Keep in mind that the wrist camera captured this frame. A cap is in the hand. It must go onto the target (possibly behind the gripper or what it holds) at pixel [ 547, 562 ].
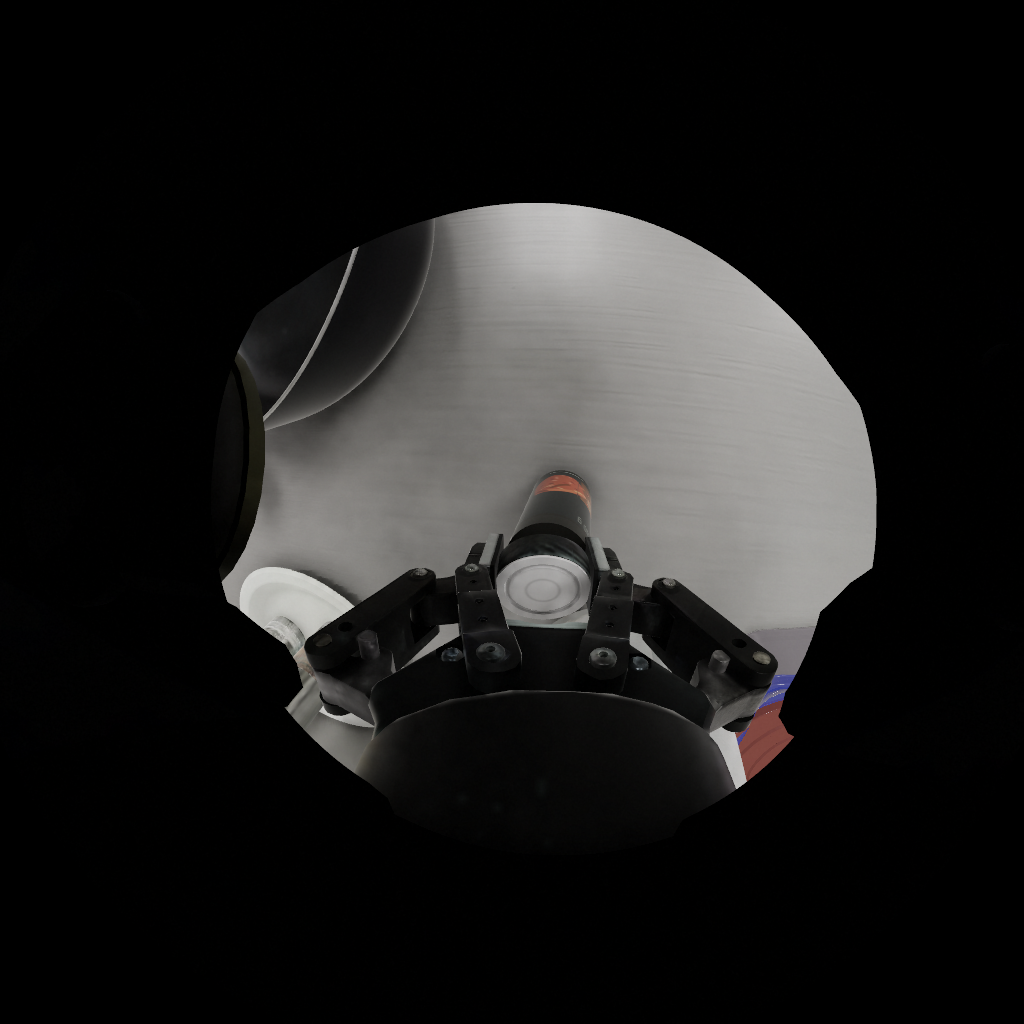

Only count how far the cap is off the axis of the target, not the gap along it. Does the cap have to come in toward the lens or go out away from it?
out
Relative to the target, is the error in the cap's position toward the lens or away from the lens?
Toward the lens
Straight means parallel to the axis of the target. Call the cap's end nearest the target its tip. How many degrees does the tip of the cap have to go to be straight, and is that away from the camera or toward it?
15°, away from the camera
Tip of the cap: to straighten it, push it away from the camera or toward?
Away
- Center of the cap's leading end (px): (543, 568)
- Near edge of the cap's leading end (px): (553, 534)
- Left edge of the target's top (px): (505, 552)
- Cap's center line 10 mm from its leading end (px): (542, 585)
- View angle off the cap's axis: 47 degrees
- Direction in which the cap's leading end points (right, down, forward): [0.07, -0.62, 0.78]
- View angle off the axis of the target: 30 degrees
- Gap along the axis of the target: 12 mm
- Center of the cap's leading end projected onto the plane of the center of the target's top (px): (546, 555)
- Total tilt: 17 degrees
